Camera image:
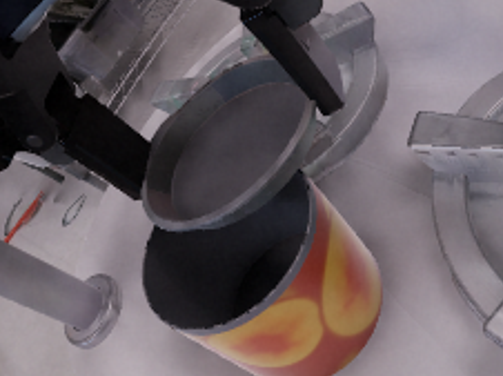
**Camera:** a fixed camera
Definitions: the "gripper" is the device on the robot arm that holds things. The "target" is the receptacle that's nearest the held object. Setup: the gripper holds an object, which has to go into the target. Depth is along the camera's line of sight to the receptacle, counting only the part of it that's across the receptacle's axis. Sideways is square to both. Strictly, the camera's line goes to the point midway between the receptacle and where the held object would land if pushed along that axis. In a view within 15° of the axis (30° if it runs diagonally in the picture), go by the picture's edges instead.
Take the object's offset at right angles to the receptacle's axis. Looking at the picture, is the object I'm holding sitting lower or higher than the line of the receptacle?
higher
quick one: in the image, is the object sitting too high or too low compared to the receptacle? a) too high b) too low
a
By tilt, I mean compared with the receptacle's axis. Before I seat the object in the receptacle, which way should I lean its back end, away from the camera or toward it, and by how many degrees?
Toward the camera, by 4 degrees.
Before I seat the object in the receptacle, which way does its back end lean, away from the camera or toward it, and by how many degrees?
Away from the camera, by 4 degrees.
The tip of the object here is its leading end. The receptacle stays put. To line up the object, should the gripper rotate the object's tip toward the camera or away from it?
Rotate the tip 4° away from the camera.
